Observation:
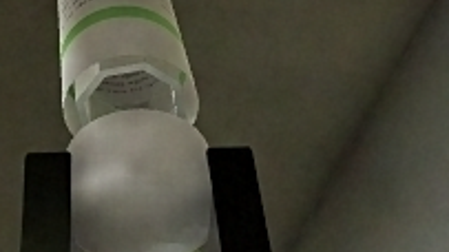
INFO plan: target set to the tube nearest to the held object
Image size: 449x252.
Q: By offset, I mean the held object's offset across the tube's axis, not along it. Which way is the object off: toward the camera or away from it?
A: Away from the camera, 4.4 mm.
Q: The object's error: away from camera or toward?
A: Away from the camera.
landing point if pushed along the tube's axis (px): [132, 129]
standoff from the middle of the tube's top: 9.2 mm
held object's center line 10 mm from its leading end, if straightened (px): [143, 205]
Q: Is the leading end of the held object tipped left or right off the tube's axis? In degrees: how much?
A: right, 2°
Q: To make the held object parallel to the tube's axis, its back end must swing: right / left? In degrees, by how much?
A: right, 2°
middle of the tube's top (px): [131, 109]
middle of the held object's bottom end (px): [137, 163]
